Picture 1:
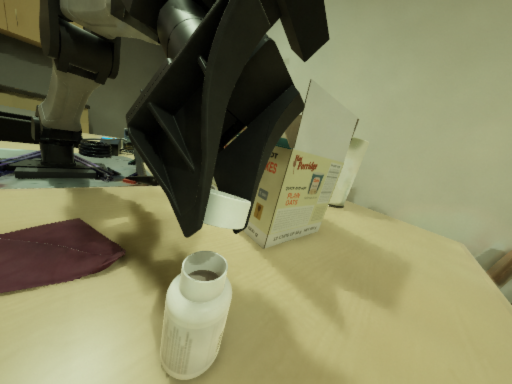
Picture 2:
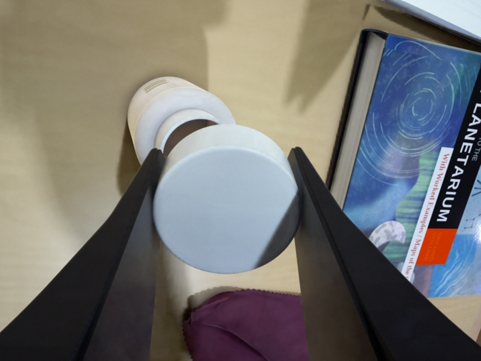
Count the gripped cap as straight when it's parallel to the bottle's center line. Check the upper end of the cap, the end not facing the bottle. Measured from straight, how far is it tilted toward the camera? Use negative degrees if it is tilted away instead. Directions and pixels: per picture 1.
-15°
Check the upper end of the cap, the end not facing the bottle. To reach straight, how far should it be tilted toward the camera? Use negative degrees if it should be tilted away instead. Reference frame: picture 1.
15°
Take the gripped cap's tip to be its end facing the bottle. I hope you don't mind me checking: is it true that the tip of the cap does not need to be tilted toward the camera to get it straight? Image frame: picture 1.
Yes
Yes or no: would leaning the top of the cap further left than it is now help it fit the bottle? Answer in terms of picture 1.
yes
